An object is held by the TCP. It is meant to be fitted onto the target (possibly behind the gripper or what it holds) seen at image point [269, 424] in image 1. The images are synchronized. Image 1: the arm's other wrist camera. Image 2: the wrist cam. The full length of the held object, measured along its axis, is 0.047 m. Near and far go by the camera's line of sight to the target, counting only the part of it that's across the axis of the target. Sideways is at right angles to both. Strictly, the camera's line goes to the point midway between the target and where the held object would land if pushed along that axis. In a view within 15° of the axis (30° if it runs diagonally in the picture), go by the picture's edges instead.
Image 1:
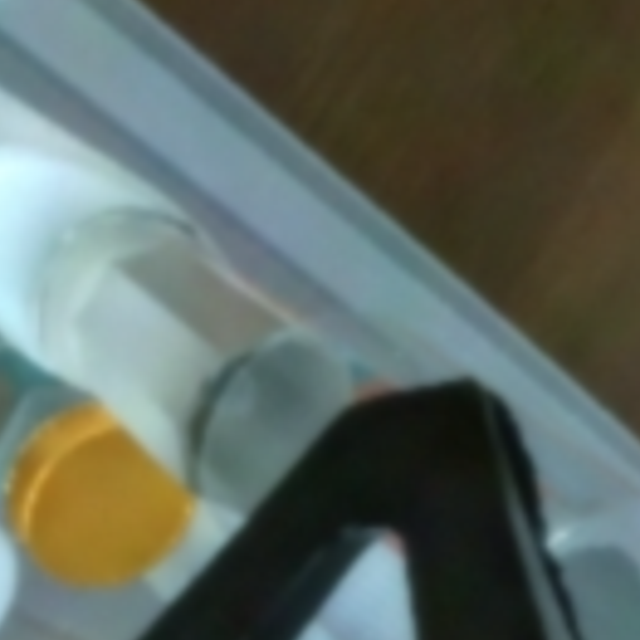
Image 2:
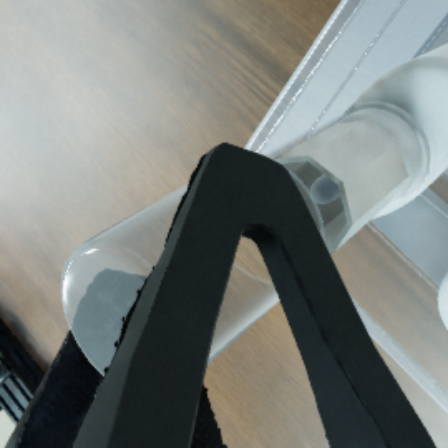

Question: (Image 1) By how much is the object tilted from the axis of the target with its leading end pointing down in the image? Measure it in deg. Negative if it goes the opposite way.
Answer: -1
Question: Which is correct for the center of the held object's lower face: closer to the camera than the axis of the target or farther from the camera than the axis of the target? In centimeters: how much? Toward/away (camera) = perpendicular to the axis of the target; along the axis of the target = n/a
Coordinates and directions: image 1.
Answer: 0.3 cm closer
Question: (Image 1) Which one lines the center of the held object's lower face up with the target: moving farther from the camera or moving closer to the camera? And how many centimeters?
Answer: 0.3 cm farther
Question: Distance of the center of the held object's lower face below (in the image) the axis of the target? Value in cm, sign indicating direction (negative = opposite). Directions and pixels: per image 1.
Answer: -0.3
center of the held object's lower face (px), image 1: [322, 437]
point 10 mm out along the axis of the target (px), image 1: [310, 459]
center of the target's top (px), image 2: [302, 205]
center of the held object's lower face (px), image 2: [261, 221]
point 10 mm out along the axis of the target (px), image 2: [280, 221]
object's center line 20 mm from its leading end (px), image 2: [209, 258]
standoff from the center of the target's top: 1.2 cm
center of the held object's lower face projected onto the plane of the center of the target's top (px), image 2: [288, 203]
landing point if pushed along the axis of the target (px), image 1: [272, 396]
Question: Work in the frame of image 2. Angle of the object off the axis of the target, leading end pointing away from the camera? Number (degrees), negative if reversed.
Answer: 0
